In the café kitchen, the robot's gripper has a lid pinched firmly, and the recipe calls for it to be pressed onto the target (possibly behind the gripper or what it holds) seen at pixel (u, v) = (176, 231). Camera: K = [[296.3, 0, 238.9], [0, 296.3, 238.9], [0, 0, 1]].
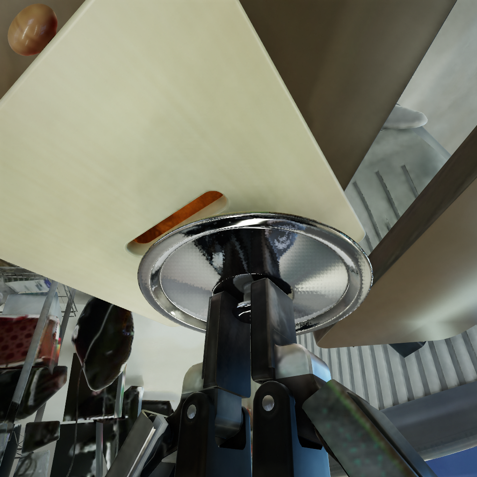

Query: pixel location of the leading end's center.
(245, 287)
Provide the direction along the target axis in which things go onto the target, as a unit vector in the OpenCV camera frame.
[-0.13, -0.75, 0.65]
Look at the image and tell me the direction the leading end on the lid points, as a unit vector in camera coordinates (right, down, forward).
[0.02, -0.76, 0.65]
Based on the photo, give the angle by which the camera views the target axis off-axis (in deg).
47 degrees
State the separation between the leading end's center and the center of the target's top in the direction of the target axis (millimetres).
29 mm
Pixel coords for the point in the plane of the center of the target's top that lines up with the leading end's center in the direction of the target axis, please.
(236, 238)
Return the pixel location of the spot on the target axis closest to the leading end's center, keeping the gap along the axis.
(175, 283)
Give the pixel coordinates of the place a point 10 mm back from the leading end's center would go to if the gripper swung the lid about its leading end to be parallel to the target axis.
(248, 308)
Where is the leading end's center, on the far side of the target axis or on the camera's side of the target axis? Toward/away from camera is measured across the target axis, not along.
far side
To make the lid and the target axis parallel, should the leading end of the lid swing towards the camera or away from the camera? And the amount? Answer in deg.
0 degrees
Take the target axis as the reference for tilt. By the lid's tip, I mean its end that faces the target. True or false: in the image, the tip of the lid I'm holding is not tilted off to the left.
True
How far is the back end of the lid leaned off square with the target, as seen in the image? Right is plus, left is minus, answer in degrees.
-9°
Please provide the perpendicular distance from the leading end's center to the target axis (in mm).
31 mm
